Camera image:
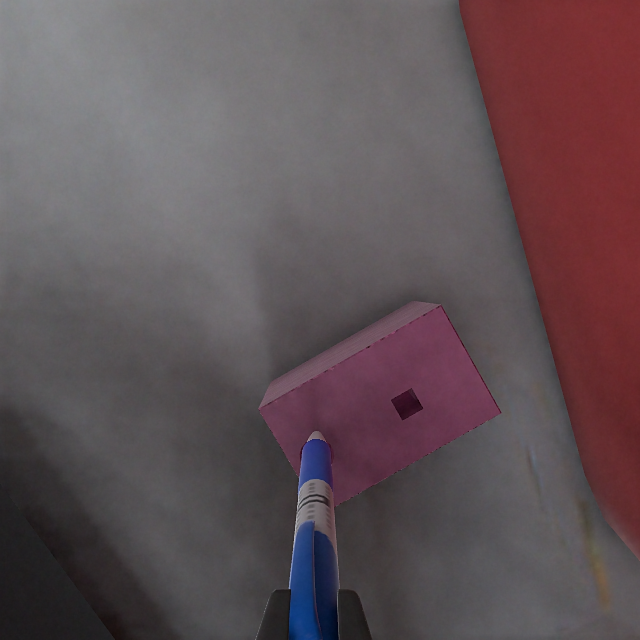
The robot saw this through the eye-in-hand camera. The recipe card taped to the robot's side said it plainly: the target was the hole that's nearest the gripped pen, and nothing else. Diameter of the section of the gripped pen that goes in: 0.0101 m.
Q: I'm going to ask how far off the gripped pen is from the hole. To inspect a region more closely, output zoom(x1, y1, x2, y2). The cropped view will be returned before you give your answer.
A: zoom(270, 360, 410, 500)
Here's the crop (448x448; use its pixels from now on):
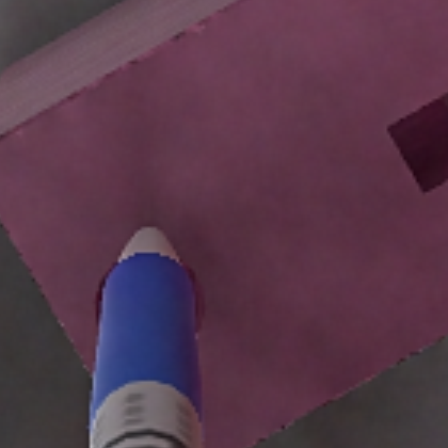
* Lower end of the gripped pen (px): (149, 243)
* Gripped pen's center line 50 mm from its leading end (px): (146, 389)
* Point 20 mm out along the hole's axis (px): (150, 360)
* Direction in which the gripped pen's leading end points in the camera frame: [0.00, -0.06, 1.00]
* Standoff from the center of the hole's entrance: 3.0 mm
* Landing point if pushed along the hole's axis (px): (149, 237)
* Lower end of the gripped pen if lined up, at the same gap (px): (150, 313)
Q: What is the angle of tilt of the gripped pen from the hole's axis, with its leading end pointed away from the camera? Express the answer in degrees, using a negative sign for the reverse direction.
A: 0
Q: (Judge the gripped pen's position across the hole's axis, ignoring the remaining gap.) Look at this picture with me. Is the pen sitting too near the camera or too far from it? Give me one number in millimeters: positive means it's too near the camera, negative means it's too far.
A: +8.7 mm
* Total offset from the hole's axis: 8.7 mm
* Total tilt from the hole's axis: 0°
